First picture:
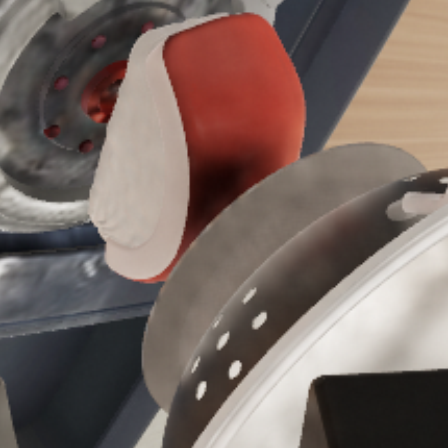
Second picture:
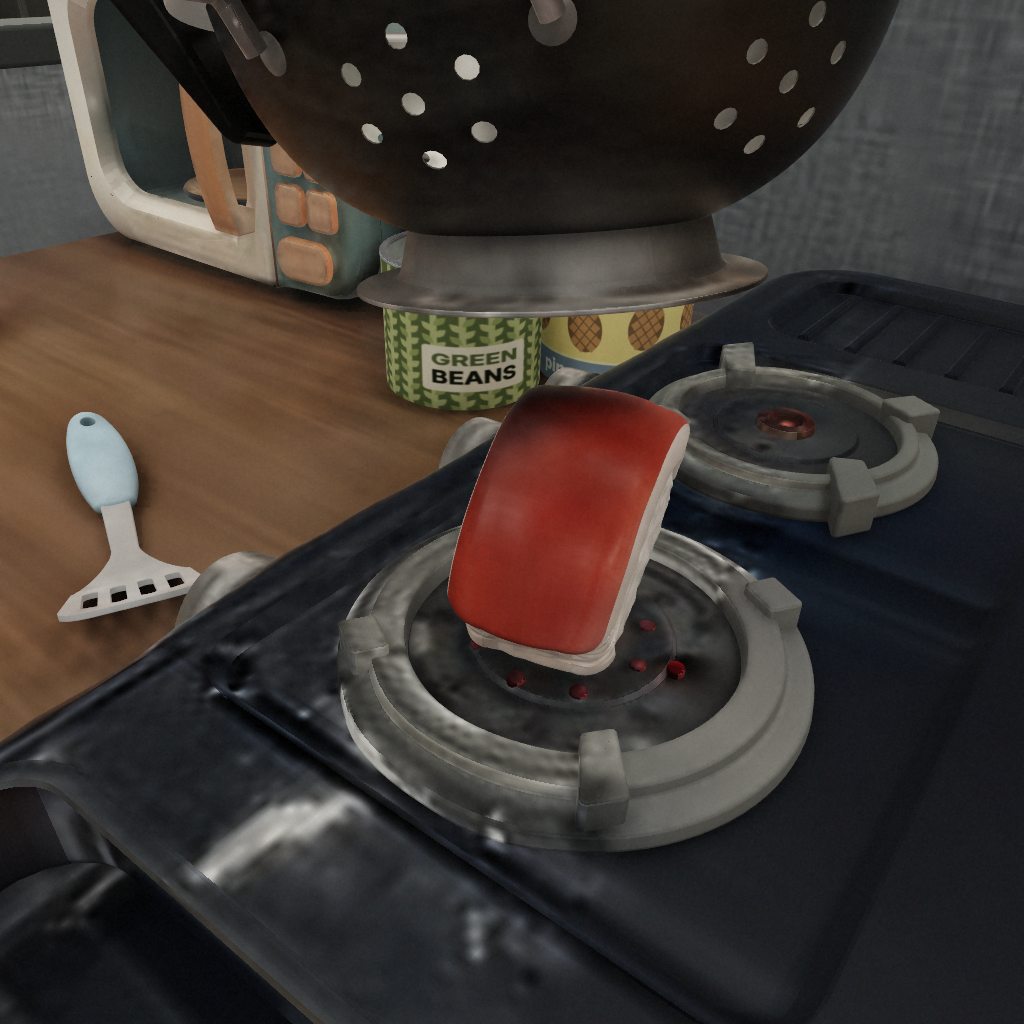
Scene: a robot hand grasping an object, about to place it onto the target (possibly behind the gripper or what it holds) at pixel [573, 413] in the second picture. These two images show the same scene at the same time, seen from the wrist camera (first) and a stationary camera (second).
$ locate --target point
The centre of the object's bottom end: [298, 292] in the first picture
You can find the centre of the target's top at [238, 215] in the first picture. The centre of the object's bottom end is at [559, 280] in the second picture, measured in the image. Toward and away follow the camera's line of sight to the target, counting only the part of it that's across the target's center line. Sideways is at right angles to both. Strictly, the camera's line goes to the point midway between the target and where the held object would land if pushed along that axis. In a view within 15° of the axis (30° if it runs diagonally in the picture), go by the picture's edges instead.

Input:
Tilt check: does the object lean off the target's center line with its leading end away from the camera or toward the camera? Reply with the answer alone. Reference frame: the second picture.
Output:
Toward
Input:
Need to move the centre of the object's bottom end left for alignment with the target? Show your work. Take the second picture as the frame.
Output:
Leading end at [559, 280], target at [573, 413]
Gap along the axis ≈ 20.8 mm
Pushed straight on, it lands at [553, 405]
Its miss has a component of 20.2 px left
Scale that way ≈ 6.18 px/mm
Offset = 20.2 / 6.18 = 3.3 mm
So: No
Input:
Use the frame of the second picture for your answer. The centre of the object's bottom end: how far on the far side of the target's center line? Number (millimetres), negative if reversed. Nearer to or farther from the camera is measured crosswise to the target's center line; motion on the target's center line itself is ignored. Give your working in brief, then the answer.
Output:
The second picture: leading end at [559, 280], target at [573, 413]
The first picture: leading end at [298, 292], target at [238, 215]
Let g be the gap along the axis, d the offset away from the second picture's camera, and s the offset to the right in the second picture
s ≈ -3.3 mm
In the second picture it looks 19.6 mm out along the axis: 0.89 g + 0.45 d + 0.01 s = 19.6
In the first picture it looks 16.6 mm out along the axis: 0.88 g - 0.43 d + 0.21 s = 16.6
Solving: g = 20.8 mm, d = 2.4 mm
So: 2.4
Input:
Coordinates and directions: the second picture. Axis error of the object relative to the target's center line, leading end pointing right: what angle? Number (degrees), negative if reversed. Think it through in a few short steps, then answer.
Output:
Leading end at [559, 280]
30 mm back along its center line: [552, 57]
If it were straight, that would be at [570, 57]
The difference has a component of 19.6 px left
At about 7.43 px/mm, that's 19.6 / 7.43 = 2.6 mm
Its back end leans asin(2.6 / 30) = 5° that way, so its leading end points right
So: 5
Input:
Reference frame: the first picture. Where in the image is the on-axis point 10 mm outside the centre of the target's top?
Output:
[272, 250]
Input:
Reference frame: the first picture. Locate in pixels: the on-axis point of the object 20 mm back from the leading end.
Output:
[369, 365]
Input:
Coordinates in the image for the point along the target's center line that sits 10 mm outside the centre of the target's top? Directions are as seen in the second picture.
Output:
[576, 355]
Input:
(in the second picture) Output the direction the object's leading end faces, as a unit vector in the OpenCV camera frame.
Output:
[0.06, 0.92, 0.38]
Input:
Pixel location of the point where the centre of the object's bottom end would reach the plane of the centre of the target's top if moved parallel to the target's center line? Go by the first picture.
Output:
[224, 215]
